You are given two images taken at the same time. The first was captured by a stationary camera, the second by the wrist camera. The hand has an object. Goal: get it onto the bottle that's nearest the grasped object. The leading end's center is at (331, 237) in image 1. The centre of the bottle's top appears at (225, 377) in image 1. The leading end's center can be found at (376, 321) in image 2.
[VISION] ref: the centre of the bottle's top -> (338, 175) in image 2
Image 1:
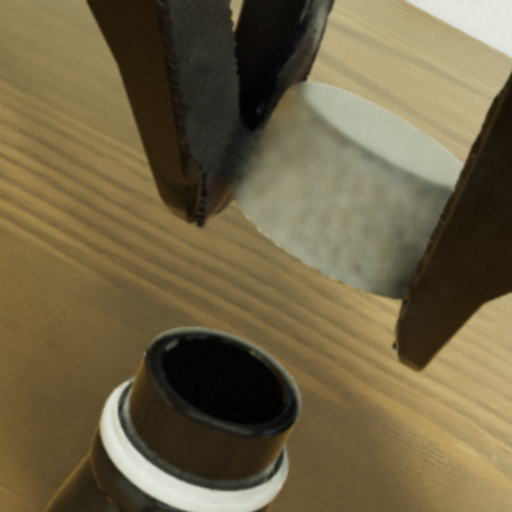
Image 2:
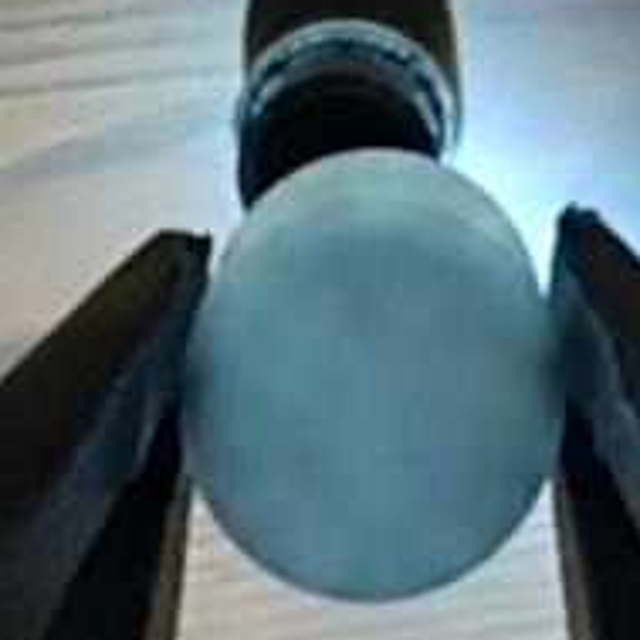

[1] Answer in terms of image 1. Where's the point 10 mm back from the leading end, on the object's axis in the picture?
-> (366, 174)
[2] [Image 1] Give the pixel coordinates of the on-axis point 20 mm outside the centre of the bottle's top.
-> (274, 271)
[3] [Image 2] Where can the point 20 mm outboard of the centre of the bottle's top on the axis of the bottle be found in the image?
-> (324, 262)
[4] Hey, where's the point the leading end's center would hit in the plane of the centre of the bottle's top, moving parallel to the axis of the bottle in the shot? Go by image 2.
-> (383, 178)
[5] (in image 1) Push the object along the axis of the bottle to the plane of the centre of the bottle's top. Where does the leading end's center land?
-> (254, 398)
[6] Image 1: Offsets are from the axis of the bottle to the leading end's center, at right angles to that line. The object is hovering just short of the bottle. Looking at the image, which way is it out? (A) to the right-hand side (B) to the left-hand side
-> A
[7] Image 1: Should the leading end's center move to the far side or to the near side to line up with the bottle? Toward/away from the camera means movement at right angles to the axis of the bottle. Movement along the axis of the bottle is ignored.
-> far side
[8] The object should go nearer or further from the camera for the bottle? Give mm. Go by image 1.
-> Further, 2 mm.
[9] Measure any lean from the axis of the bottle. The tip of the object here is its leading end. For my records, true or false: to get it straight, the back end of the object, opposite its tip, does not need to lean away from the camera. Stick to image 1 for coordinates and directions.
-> True
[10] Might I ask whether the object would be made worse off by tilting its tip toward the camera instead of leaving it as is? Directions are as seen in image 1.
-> Yes
